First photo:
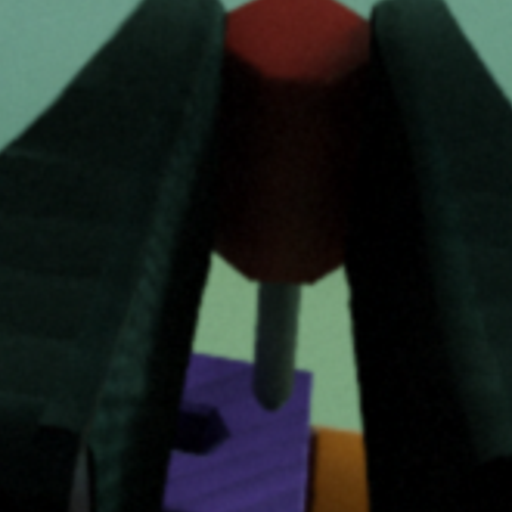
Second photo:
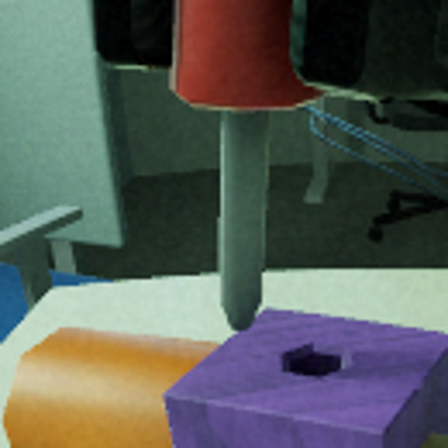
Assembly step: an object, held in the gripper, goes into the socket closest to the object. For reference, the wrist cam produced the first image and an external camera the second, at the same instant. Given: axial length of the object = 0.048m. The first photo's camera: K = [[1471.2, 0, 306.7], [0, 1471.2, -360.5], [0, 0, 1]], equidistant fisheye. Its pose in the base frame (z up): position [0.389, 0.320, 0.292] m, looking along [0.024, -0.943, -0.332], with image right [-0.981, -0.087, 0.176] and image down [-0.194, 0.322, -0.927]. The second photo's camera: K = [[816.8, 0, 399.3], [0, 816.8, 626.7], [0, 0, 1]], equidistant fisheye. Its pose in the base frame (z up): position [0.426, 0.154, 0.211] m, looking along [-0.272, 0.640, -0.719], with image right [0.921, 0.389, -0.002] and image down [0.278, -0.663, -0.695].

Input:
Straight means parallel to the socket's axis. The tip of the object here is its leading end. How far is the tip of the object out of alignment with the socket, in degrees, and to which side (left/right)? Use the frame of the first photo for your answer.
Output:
7 degrees, right

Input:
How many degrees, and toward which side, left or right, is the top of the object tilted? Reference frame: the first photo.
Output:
7 degrees, left

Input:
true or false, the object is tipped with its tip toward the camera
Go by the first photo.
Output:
false

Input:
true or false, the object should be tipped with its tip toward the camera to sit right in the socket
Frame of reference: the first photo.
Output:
true

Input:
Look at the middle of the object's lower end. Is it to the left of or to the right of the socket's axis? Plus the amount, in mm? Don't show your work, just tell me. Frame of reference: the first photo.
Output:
right, 7.4 mm

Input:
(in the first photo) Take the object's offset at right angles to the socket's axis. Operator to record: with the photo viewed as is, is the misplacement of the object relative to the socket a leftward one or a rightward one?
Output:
Rightward

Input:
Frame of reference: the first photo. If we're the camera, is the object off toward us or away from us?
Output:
away from us

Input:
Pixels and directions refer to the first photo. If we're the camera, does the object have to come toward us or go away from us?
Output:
toward us

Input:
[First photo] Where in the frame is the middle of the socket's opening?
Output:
(190, 427)

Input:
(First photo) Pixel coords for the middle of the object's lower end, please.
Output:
(271, 404)

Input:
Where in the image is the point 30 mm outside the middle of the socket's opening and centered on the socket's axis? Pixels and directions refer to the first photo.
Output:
(234, 220)

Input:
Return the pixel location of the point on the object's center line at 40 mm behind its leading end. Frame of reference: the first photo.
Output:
(292, 106)

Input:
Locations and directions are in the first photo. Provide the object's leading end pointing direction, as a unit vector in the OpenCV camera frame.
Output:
[-0.06, 0.93, 0.36]

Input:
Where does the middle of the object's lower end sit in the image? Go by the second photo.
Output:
(240, 328)

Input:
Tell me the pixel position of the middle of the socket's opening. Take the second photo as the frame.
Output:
(316, 359)

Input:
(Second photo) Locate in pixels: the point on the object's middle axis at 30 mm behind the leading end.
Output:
(251, 36)

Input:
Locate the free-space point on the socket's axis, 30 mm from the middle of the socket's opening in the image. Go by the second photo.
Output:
(300, 68)

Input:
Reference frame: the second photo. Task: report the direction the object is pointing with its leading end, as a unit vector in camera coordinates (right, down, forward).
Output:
[-0.12, 0.68, 0.73]

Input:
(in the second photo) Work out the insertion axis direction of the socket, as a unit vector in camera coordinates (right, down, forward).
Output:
[0.00, 0.69, 0.72]

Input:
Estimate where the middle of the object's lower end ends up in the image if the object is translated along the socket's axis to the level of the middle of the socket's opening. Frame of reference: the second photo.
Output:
(243, 358)

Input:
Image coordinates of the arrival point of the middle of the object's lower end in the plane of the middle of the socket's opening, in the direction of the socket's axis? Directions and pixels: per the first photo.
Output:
(265, 426)
